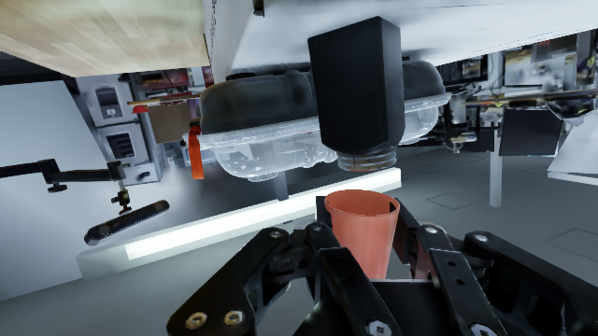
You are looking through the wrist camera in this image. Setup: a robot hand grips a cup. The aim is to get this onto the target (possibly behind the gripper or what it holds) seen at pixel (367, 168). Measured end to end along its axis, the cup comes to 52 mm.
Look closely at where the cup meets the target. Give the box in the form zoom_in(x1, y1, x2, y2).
zoom_in(280, 150, 420, 290)
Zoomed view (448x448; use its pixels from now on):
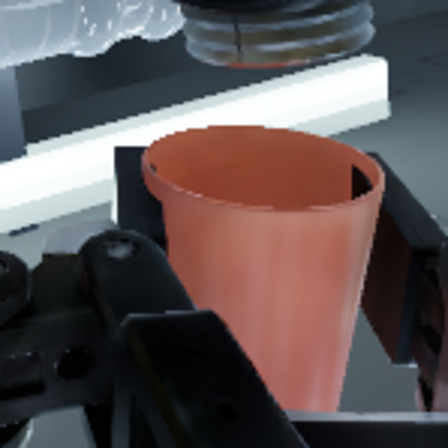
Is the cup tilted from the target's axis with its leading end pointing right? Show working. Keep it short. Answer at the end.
Leading end at (260, 159)
30 mm back along its center line: (252, 316)
If it were straight, that would be at (276, 315)
The difference has a component of 23.8 px left
At about 5.72 px/mm, that's 23.8 / 5.72 = 4.2 mm
Its back end leans asin(4.2 / 30) = 8° that way, so its leading end points right
Final answer: yes
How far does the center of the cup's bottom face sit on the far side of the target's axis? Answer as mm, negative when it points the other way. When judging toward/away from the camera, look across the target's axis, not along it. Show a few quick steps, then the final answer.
Leading end at (260, 159), target at (281, 57)
Gap along the axis ≈ 16.9 mm
Pushed straight on, it lands at (251, 64)
Its miss has a component of 4.3 px towards the camera
Scale that way ≈ 1.48 px/mm
Offset = 4.3 / 1.48 = 2.9 mm
Final answer: -2.9
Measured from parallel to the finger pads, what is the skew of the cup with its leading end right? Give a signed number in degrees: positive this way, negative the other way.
-1
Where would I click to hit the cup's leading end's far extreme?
(258, 123)
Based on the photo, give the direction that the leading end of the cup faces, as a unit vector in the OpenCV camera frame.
[0.00, -0.97, -0.23]
